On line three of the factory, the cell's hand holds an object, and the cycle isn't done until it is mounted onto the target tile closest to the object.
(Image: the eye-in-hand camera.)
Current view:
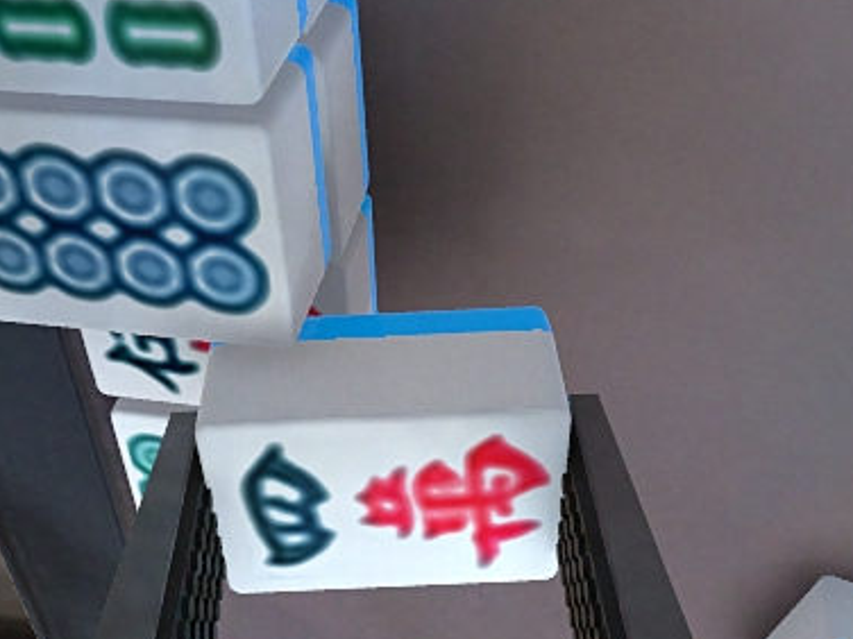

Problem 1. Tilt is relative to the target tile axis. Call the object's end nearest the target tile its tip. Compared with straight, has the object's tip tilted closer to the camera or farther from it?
Farther from the camera.

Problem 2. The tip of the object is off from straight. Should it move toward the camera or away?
toward

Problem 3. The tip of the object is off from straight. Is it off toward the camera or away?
away

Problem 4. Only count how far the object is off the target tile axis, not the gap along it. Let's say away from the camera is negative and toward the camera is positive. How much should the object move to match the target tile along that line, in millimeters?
-14.5 mm

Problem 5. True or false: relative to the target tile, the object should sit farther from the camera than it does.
True

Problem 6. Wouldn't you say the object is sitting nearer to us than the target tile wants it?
Yes

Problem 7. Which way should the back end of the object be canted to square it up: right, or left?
It should be canted left.

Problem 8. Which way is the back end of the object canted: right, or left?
It's canted right.

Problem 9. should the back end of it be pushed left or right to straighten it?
left

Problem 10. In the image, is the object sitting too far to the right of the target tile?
Yes

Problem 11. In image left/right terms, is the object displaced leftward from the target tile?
No

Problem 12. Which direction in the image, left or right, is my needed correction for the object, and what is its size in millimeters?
Left, 31.4 mm
